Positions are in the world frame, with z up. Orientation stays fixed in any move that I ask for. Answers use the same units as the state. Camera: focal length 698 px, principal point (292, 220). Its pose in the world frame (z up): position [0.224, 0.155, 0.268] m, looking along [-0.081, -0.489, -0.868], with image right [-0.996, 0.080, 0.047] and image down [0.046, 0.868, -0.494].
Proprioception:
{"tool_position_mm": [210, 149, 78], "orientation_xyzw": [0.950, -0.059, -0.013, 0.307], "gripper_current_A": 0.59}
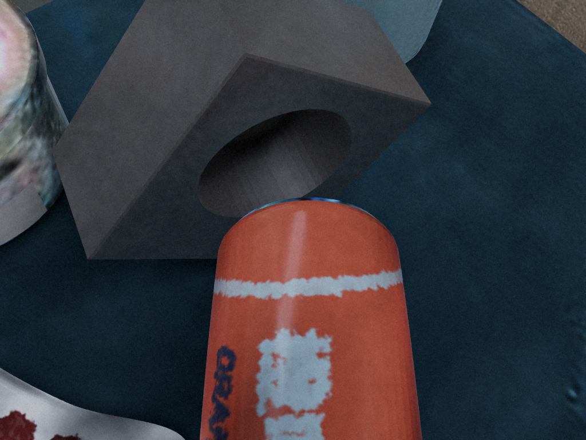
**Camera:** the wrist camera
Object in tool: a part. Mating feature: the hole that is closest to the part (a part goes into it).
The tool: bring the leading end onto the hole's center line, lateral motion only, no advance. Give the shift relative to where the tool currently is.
[-4, -1, -8]
